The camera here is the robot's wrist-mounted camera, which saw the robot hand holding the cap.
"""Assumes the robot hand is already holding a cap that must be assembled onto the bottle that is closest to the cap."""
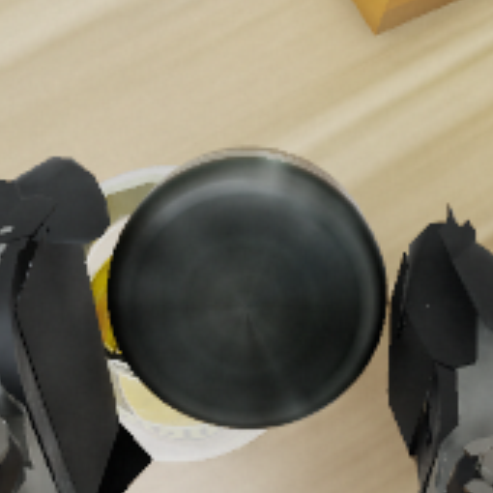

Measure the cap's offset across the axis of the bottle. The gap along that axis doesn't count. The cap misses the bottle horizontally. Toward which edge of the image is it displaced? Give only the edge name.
right

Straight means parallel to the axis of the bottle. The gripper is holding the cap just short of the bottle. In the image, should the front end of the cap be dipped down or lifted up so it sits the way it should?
down

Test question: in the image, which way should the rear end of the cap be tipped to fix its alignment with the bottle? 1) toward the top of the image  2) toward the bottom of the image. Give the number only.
1

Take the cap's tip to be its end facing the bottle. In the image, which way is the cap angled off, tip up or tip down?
Tip up

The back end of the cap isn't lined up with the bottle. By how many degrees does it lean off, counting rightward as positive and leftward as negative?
-2°

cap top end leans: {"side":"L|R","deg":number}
{"side":"L","deg":2}

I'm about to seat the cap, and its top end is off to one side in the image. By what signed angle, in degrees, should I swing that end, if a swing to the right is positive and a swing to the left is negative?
2°

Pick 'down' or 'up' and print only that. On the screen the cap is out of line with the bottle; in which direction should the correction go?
up
